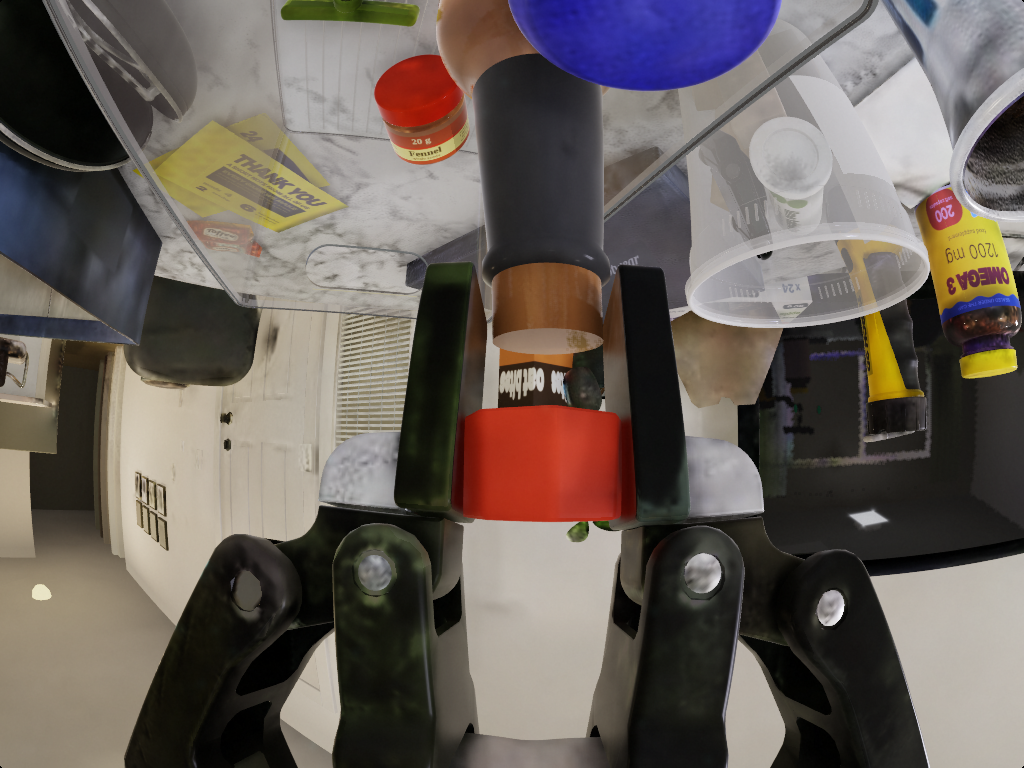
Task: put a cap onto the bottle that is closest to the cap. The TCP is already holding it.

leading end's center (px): (542, 423)
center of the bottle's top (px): (547, 343)
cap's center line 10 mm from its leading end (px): (541, 491)
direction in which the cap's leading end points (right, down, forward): [0.02, -0.96, 0.27]
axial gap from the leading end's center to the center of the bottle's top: 15.2 mm

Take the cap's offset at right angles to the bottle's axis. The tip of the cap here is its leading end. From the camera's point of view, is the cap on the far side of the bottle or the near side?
The near side

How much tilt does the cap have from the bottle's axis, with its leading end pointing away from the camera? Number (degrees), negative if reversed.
+7

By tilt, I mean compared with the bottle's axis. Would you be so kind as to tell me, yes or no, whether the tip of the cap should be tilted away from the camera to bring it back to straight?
No
